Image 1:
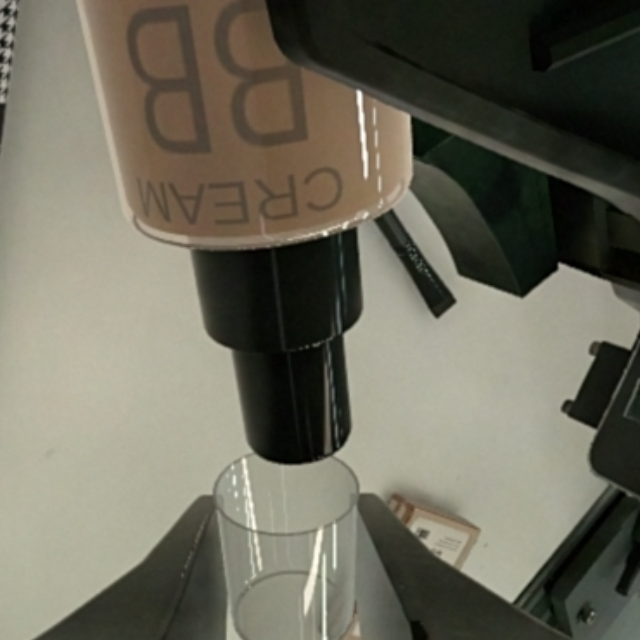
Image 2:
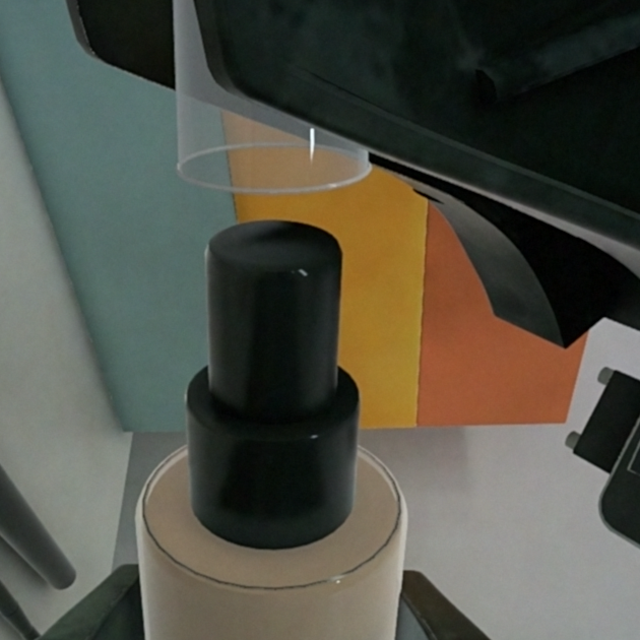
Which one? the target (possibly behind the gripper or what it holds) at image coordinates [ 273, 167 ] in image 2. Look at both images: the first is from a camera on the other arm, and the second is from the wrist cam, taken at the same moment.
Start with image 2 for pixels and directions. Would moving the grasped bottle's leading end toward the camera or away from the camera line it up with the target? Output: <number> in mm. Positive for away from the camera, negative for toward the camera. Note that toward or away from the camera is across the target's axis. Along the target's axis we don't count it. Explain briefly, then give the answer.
Image 2: leading end at [274, 240], target at [273, 167]
Image 1: leading end at [299, 437], target at [286, 486]
Let g be the gap along the axis, d the offset away from image 2's camera, and s the offset to the right in image 2
s ≈ 0.0 mm
In image 2 it looks 8.4 mm out along the axis: 0.97 g - 0.24 d = 8.4
In image 1 it looks 2.4 mm across the axis (right is positive): -0.83 d + 0.56 s = 2.4
Solving: g = 7.9 mm, d = -2.9 mm
Answer: +2.9
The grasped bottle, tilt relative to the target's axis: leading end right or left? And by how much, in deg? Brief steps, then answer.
Leading end at [274, 240]
50 mm back along its center line: [271, 564]
If it were straight, that would be at [278, 582]
The difference has a component of 6.7 px left
At about 7.06 px/mm, that's 6.7 / 7.06 = 0.9 mm
Its back end leans asin(0.9 / 50) = 1° that way, so its leading end points right
Answer: Right, 1°
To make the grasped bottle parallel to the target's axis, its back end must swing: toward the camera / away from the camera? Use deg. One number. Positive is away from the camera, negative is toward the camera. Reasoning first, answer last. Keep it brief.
Leading end at [274, 240]
50 mm back along its center line: [271, 564]
If it were straight, that would be at [278, 582]
The difference has a component of 18.0 px away from the camera
At about 4.5 px/mm, that's 18.0 / 4.5 = 4.0 mm
Its back end leans asin(4.0 / 50) = 5° that way, so its leading end points toward the camera
Answer: -5
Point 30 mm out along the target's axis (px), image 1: [277, 308]
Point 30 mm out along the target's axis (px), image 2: [276, 396]
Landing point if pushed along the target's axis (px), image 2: [273, 174]
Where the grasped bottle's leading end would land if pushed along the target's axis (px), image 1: [301, 479]
